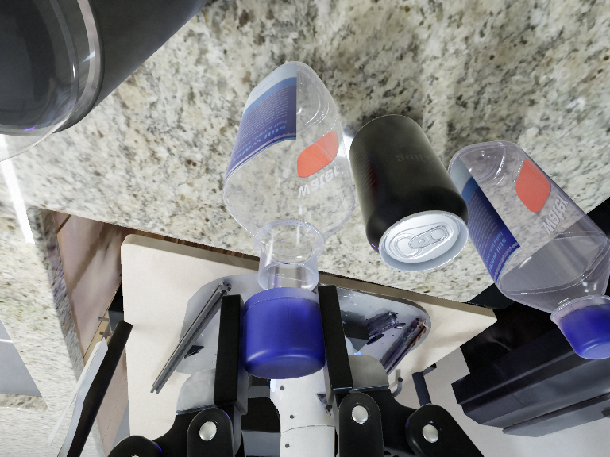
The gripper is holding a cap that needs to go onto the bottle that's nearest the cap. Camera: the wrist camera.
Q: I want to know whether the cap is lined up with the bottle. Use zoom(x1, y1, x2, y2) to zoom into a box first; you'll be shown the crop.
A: zoom(180, 190, 370, 380)
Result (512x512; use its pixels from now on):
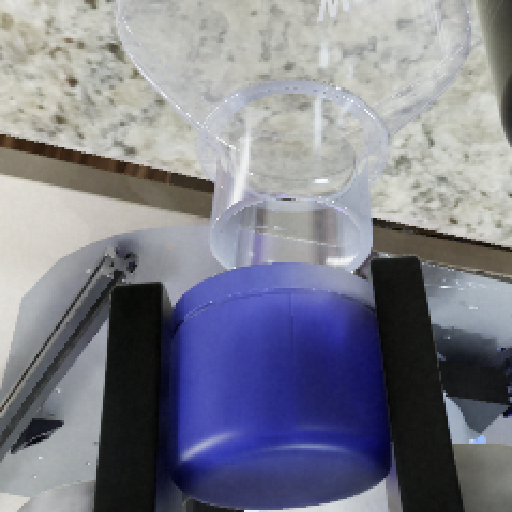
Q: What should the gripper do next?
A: Swing the cap's rear end 4 degrees to the left and 5 degrees nearer to the camera, pivoting on its leading end. Move the cap 1 mm to the right and 1 mm nearer to the camera. Then guide it straight on.
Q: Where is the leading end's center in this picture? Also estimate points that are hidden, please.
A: (279, 314)
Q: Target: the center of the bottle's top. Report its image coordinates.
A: (291, 242)
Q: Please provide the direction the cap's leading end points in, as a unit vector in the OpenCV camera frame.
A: [-0.07, -0.76, 0.65]
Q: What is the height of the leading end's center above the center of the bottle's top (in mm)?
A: 12 mm
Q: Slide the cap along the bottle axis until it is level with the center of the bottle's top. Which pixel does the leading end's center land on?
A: (281, 247)
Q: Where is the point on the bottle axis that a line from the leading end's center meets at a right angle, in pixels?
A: (289, 309)
